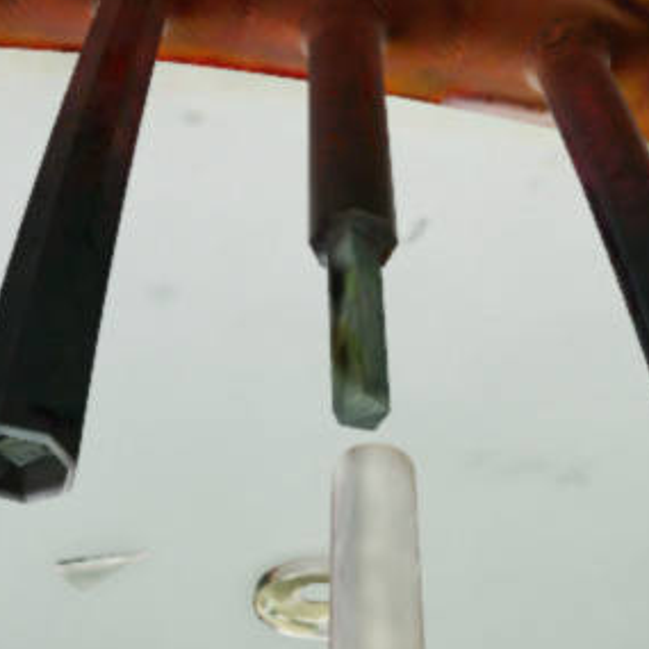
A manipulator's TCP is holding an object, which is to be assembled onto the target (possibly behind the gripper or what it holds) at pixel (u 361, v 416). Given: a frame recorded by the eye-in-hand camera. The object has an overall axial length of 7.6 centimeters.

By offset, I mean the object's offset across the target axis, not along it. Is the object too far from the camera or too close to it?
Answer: Too far from the camera, by 0.8 mm.
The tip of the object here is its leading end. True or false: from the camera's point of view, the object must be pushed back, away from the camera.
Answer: False
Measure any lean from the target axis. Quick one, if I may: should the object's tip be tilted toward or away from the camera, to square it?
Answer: Toward
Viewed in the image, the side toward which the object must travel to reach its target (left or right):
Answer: Left
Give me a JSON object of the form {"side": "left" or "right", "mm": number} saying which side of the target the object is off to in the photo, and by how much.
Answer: {"side": "right", "mm": 1.7}
